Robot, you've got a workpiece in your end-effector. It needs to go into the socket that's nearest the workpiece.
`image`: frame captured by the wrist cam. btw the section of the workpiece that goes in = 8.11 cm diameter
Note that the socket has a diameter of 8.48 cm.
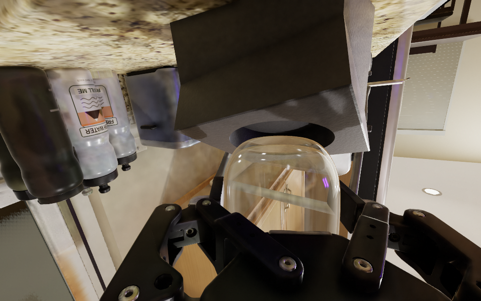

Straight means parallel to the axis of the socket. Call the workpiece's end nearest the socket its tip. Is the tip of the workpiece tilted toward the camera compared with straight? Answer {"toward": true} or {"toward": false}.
{"toward": true}
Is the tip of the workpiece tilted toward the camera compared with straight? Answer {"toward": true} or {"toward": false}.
{"toward": true}
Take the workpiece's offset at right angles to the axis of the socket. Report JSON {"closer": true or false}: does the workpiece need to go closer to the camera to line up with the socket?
{"closer": false}
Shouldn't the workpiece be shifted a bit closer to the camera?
No
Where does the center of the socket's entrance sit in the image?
(279, 141)
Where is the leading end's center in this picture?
(278, 141)
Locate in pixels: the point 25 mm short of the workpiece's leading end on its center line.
(278, 173)
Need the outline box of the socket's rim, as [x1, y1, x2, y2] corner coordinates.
[229, 120, 334, 155]
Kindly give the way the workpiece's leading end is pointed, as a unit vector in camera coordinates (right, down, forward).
[0.03, -0.99, 0.14]
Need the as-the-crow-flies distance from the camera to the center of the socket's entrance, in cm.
17.6 cm
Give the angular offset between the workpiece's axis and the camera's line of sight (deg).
80
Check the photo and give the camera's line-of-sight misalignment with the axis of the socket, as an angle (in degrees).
71
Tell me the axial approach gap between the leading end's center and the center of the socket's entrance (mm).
4.2
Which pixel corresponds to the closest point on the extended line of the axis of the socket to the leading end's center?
(279, 146)
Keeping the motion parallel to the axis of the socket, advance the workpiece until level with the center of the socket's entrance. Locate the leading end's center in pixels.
(278, 136)
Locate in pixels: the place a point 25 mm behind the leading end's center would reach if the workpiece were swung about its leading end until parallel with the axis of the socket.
(278, 173)
